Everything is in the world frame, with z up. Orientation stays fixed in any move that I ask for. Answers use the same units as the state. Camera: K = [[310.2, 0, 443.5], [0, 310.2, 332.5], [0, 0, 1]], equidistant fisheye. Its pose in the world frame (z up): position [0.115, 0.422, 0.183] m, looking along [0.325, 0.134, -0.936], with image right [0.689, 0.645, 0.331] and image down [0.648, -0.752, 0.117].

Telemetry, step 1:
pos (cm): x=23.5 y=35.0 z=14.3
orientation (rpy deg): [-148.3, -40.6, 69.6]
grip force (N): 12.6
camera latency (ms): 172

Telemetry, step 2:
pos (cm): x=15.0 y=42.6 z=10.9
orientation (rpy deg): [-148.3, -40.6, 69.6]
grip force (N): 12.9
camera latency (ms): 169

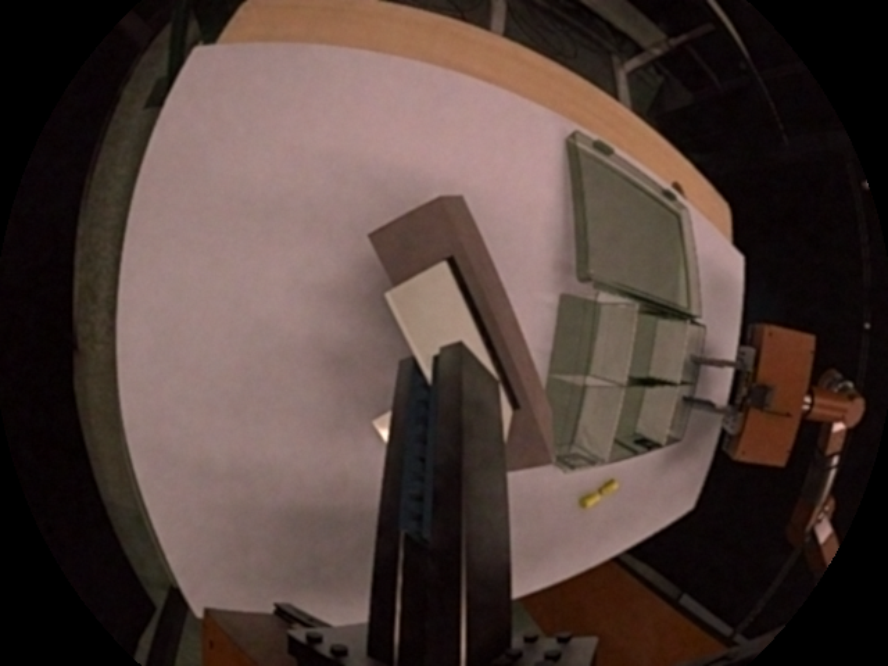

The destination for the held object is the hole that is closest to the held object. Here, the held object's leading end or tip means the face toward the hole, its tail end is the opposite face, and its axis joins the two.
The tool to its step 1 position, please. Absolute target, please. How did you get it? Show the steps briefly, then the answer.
Now at x=15.0 y=42.6 z=10.9
Move by x=8.5 y=-7.6 z=3.4
x: 15.0 + 8.5 = 23.5
y: 42.6 - 7.6 = 35.0
z: 10.9 + 3.4 = 14.3
Final answer: x=23.5 y=35.0 z=14.3
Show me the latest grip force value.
12.9 N
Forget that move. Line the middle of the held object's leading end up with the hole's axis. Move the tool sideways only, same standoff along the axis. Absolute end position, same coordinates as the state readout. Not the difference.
x=15.2 y=42.6 z=11.0
